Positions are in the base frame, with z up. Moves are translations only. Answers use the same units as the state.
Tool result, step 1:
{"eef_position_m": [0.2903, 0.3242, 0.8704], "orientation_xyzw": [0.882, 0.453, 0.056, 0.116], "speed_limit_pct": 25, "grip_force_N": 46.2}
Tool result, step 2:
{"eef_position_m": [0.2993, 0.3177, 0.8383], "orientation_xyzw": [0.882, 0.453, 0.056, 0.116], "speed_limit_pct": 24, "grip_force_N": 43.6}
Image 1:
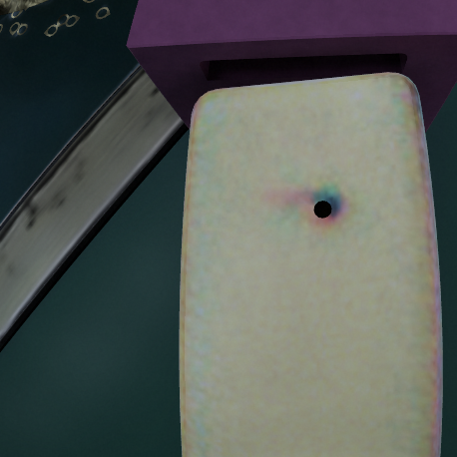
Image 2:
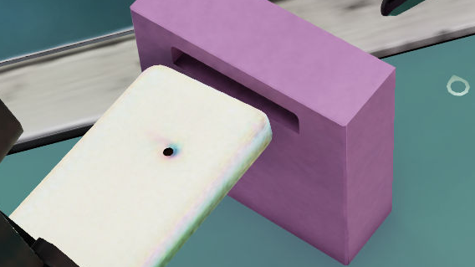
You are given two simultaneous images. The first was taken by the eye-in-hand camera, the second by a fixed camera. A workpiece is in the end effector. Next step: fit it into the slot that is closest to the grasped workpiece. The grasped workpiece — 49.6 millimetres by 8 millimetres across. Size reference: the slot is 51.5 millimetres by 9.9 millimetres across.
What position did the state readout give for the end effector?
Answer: [0.2993, 0.3177, 0.8383]

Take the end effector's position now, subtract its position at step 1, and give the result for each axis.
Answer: [0.0090, -0.0065, -0.0321]

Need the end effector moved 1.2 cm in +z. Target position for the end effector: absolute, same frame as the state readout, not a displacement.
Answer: [0.2993, 0.3177, 0.8503]
